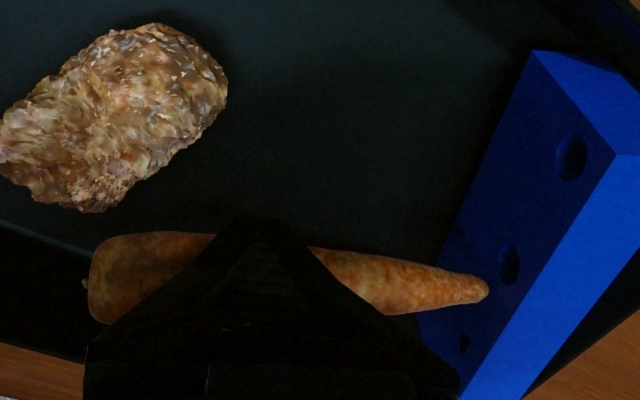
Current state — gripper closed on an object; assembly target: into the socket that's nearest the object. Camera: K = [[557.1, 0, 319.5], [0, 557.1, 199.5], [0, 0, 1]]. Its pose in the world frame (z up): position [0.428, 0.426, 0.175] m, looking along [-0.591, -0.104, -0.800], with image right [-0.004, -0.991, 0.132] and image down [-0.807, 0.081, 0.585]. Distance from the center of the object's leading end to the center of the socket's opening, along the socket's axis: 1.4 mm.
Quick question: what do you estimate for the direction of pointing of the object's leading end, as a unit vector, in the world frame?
[-0.23, -0.97, -0.07]
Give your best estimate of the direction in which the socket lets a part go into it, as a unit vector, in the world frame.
[-0.16, -0.99, 0.00]
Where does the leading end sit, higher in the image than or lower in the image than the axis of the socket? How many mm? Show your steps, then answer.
Leading end at (487, 289), socket at (508, 264)
Gap along the axis ≈ 1.4 mm
Pushed straight in, it lands at (491, 289)
Its miss has a component of 25.6 px toward the bottom of the picture
Scale that way ≈ 3.03 px/mm
Offset = 25.6 / 3.03 = 8.4 mm
So: Lower, 8.4 mm
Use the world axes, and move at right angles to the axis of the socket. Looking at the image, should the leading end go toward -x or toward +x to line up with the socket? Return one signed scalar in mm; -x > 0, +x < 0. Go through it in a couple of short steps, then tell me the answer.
Move toward the bottom of the picture ≈ -8.5 mm, along [-0.72, 0.11, 0.68]
Move further from the camera ≈ -11.2 mm, along [-0.67, 0.11, -0.73]
x: -8.5 × -0.72 + -11.2 × -0.67 = 13.6 mm
So: -13.6
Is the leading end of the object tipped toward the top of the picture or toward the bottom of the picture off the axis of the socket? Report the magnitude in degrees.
Down, 1°
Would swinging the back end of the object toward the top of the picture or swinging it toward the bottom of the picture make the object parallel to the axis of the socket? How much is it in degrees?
Down, 1°
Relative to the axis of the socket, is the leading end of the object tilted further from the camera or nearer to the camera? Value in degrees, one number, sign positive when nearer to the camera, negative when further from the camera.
-6
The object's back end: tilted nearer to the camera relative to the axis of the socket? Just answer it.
Yes
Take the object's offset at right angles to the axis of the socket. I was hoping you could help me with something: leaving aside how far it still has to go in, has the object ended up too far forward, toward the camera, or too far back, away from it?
back
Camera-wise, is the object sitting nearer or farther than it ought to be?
farther
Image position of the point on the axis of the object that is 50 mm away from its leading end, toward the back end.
(350, 286)
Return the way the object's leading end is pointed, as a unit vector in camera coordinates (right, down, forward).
[0.95, 0.07, 0.29]
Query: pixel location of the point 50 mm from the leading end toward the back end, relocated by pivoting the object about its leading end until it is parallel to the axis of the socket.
(345, 287)
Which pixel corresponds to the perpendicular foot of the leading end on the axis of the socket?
(504, 264)
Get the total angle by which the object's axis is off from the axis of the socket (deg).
6°
